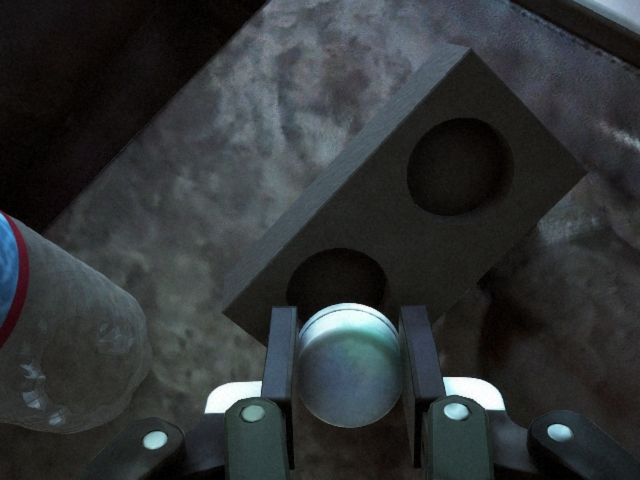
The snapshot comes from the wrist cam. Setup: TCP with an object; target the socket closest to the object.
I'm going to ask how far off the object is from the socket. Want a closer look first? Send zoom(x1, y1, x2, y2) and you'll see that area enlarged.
zoom(170, 170, 480, 480)
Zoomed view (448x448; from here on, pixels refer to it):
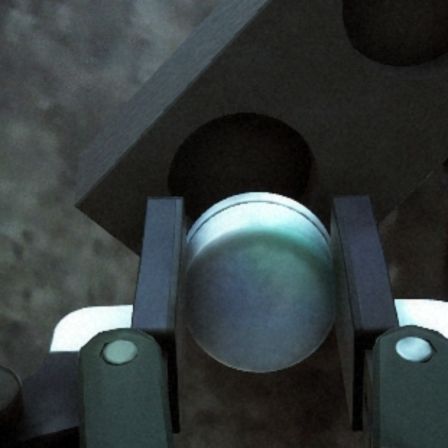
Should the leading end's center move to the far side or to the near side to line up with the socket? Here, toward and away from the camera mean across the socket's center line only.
near side
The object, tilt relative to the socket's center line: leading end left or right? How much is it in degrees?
right, 3 deg
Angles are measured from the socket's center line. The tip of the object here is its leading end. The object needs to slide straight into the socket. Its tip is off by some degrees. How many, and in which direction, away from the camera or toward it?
7 degrees, away from the camera.
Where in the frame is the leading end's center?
[258, 266]
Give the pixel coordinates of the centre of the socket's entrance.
[243, 184]
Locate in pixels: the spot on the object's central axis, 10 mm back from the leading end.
[260, 287]
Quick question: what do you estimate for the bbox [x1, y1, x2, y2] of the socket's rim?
[167, 113, 318, 252]
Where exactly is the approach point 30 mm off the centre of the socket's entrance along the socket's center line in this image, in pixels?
[264, 254]
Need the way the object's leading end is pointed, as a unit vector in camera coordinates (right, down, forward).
[0.00, -0.21, 0.98]
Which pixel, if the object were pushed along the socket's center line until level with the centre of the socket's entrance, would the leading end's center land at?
[249, 233]
